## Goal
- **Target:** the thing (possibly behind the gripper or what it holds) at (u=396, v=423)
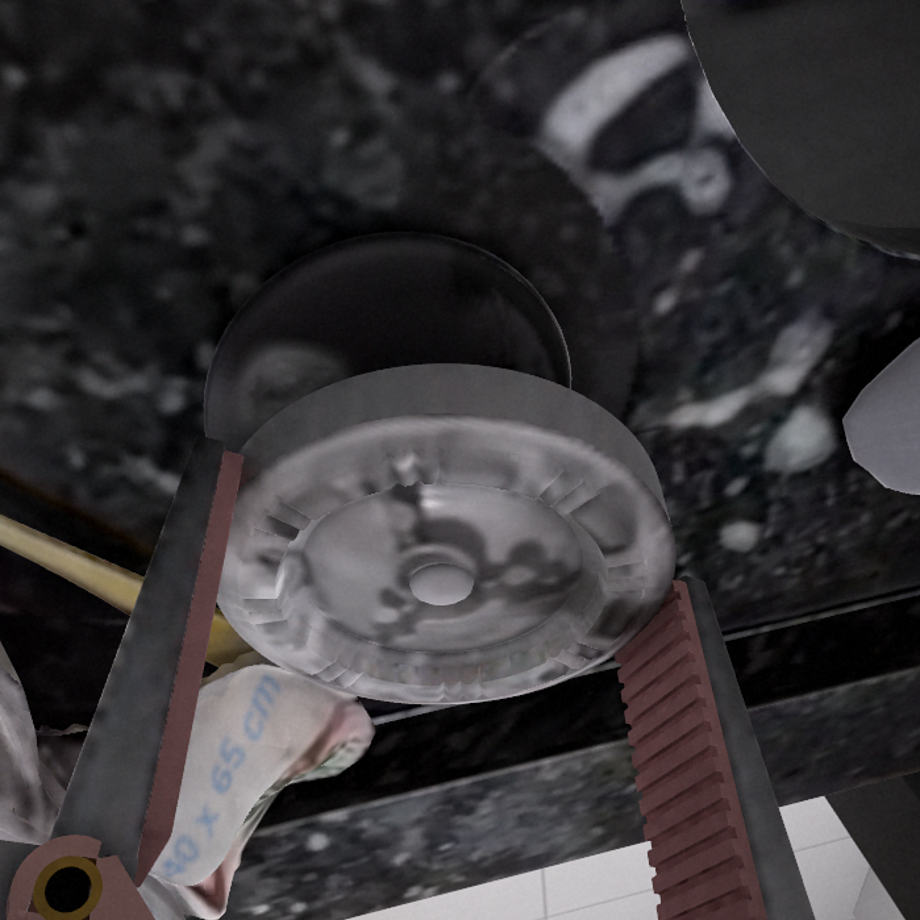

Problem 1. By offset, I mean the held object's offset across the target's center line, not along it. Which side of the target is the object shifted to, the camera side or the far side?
The far side, 12.6 mm.
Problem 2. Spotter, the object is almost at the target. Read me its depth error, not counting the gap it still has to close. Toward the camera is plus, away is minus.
-12.6 mm
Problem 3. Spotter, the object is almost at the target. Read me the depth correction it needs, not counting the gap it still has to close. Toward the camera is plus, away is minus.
+12.6 mm
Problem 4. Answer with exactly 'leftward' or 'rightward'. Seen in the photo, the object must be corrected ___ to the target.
leftward
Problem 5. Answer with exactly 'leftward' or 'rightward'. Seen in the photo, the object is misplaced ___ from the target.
rightward
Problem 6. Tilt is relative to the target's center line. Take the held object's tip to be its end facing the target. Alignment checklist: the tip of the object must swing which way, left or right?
left
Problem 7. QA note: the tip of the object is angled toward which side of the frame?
Right
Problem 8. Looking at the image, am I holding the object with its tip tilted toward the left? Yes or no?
No
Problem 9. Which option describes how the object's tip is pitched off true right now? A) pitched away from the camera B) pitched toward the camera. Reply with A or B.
B
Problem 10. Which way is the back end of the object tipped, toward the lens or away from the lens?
Away from the lens
